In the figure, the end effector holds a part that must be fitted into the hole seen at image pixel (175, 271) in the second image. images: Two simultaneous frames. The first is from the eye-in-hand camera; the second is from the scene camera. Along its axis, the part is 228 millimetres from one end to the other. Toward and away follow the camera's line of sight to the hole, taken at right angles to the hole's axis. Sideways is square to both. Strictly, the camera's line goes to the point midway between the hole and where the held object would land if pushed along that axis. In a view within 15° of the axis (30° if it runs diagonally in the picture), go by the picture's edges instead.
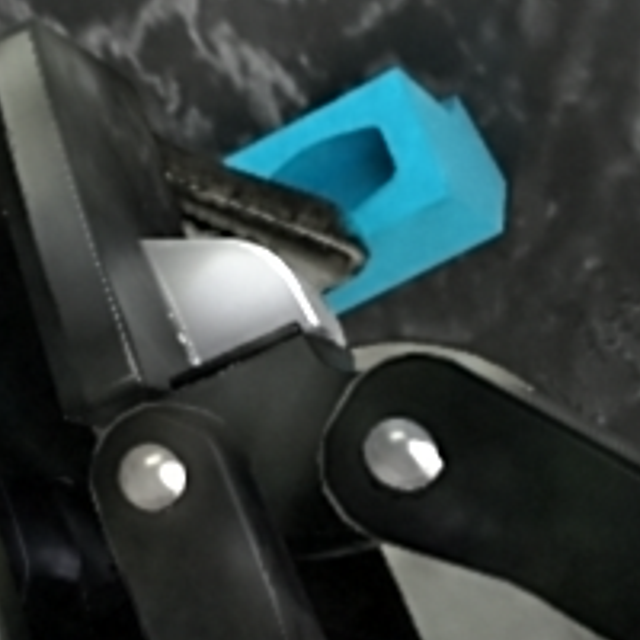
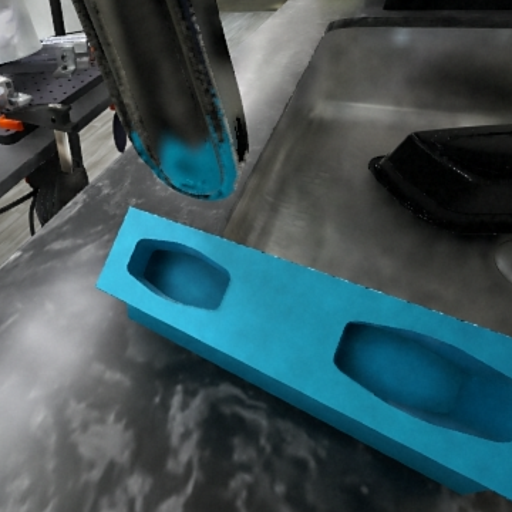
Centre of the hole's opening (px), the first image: x=324, y=182
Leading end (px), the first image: x=331, y=271
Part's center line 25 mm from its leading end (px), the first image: x=272, y=241
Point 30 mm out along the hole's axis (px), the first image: x=245, y=133
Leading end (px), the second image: x=200, y=186
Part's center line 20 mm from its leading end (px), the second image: x=184, y=140
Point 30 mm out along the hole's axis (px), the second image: x=145, y=252
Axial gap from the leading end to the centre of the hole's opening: 12 mm
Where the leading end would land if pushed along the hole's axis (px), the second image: x=205, y=203
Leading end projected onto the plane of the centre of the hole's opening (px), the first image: x=361, y=285
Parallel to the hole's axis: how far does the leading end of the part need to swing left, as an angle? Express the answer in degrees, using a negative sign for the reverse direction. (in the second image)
1
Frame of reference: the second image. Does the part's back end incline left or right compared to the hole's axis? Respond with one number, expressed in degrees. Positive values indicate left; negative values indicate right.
1
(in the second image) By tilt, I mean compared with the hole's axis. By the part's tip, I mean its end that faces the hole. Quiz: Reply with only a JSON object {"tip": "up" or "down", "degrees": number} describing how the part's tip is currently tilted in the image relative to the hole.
{"tip": "down", "degrees": 4}
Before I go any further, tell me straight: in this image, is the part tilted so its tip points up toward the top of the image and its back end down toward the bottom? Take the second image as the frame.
No
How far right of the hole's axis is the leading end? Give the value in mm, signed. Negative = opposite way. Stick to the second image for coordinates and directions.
9
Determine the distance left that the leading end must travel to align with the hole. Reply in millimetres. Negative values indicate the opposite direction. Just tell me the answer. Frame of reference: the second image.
9
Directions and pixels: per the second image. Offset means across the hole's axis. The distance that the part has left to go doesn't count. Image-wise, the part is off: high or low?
High
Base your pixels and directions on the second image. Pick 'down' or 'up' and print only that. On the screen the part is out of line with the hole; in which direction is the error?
up
